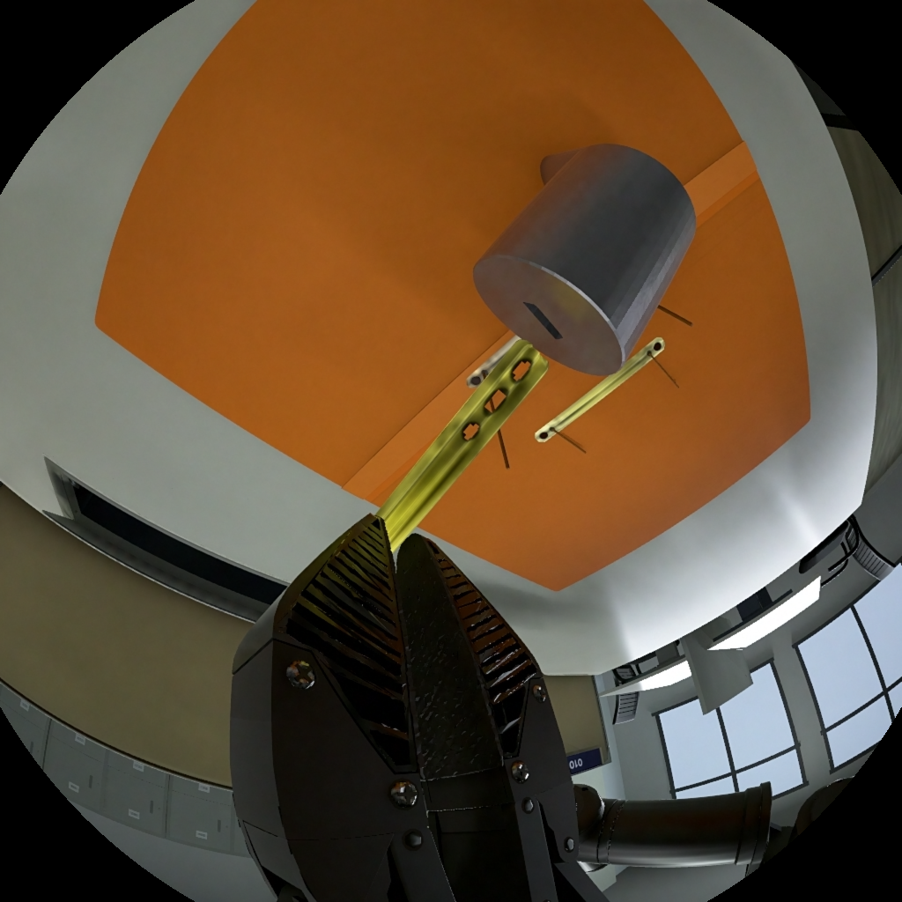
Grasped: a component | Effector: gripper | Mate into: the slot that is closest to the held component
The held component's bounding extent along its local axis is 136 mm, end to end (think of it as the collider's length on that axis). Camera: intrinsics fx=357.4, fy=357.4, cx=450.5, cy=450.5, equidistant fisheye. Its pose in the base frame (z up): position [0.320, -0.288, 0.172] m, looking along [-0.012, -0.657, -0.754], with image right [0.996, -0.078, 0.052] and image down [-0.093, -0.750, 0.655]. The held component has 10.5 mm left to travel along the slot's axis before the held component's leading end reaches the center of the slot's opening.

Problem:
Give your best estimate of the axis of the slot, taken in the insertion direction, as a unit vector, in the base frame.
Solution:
[0.66, 0.59, -0.48]
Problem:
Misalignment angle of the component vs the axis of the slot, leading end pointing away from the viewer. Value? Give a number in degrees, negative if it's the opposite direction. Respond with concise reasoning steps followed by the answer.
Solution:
If it were straight, the component would be seen about 71° from end-on
It's seen about 79° from end-on
Its rear end leans 79 - 71 = 8° away from the viewer, so its leading end points toward the viewer
So: -8
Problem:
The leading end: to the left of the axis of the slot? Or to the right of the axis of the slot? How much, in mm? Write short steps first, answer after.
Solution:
Leading end at (538, 351), slot at (544, 321)
Gap along the axis ≈ 10.5 mm
Pushed straight in, it lands at (558, 323)
Its miss has a component of 12.0 px to the right
Scale that way ≈ 3.54 px/mm
Offset = 12.0 / 3.54 = 3.4 mm
So: right, 3.4 mm
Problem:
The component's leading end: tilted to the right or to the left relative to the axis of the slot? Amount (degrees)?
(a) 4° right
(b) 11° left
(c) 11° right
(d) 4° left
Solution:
a
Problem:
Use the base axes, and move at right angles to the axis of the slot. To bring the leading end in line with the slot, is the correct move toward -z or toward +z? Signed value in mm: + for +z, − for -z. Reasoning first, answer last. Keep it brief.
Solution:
Move to the right ≈ -3.4 mm, along [0.75, -0.49, 0.44]
Move away from the viewer ≈ 4.4 mm, along [0.02, -0.65, -0.76]
z: -3.4 × 0.44 + 4.4 × -0.76 = -4.8 mm
So: -4.8
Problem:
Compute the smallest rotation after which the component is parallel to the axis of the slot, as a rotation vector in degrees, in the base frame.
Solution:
[-6, 7, 0]
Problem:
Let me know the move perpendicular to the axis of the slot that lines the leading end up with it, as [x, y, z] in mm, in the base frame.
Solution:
[-2.5, -1.2, -4.9]
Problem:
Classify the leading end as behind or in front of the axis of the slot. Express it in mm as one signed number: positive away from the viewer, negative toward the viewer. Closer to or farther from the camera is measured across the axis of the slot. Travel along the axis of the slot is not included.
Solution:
-4.4
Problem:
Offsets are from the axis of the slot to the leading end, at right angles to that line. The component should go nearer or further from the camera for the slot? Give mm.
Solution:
Further, 4.4 mm.
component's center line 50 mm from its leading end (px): (423, 490)
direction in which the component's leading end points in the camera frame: [0.63, -0.76, -0.18]
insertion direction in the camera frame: [0.58, -0.81, -0.03]
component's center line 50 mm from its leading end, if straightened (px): (429, 503)
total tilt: 9°
